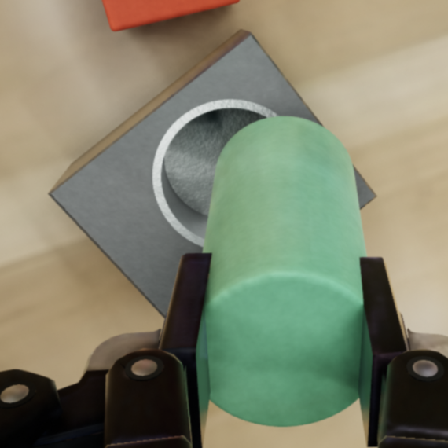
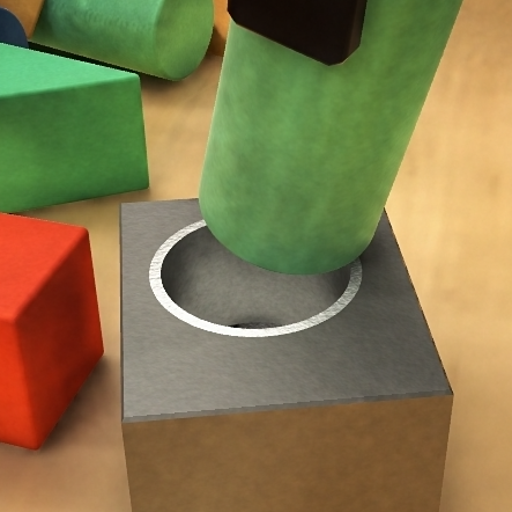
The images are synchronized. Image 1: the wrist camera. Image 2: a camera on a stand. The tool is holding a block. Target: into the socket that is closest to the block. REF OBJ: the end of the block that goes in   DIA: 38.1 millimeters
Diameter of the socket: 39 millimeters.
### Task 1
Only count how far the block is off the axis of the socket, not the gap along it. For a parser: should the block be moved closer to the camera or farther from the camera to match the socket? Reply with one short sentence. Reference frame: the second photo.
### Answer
It should be moved closer to the camera.

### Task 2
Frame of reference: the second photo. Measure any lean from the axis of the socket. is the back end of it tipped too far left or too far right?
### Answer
right

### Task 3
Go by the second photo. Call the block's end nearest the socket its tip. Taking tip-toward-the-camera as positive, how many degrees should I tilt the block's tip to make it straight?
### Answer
14.2 degrees

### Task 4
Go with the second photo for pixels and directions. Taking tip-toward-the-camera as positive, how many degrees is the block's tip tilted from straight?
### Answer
-14.2 degrees

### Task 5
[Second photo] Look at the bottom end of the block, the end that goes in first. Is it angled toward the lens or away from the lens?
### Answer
away

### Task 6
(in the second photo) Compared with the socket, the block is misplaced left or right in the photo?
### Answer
Right

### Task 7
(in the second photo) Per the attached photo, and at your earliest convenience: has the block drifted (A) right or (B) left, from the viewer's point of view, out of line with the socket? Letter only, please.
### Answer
A

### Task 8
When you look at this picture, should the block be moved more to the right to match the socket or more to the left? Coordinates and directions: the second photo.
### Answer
left
